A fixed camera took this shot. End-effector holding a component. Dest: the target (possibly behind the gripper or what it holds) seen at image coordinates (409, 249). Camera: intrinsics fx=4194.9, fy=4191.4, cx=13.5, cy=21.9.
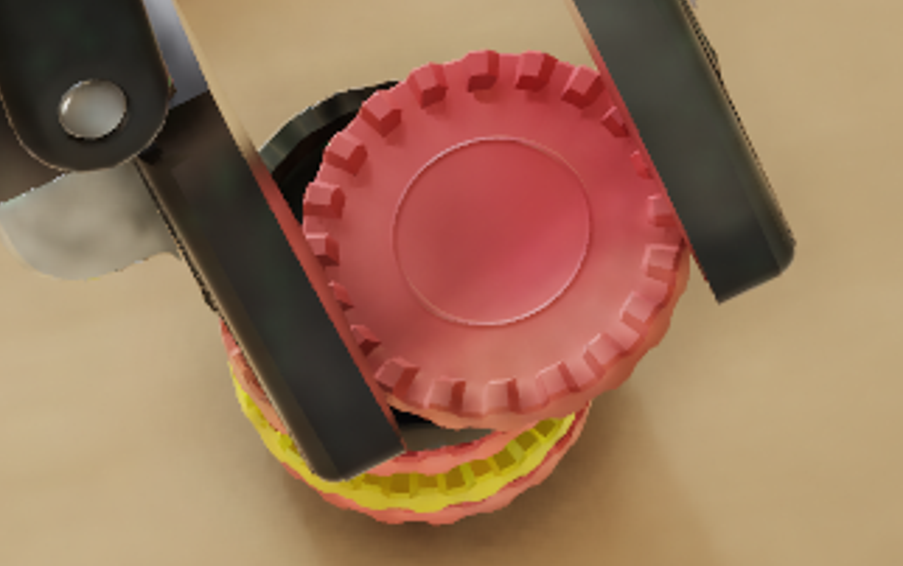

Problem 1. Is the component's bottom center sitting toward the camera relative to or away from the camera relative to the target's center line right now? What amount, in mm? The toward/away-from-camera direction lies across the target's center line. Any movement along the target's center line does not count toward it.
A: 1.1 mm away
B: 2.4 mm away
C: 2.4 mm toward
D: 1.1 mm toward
C
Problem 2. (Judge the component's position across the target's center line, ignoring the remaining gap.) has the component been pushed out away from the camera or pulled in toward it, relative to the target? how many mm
pulled in toward the camera, 2.4 mm
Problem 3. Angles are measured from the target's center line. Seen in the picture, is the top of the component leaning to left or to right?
left
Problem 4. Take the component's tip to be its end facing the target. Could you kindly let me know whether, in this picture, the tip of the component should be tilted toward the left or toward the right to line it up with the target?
The tip should be tilted toward the left.
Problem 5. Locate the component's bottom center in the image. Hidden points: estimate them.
(500, 249)
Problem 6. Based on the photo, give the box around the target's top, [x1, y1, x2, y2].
[223, 77, 598, 429]
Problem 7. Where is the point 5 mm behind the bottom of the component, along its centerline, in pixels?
(488, 227)
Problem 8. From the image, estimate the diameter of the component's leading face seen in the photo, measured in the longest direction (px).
388
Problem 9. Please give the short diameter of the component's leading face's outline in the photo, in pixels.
355
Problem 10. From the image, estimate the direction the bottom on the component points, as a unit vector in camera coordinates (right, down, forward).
[0.29, 0.40, 0.87]
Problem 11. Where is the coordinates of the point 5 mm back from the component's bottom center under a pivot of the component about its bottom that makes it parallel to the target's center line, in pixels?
(501, 226)
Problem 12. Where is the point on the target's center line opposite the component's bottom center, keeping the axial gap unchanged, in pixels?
(409, 218)
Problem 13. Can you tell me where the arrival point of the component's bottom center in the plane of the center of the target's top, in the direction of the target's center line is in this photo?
(498, 279)
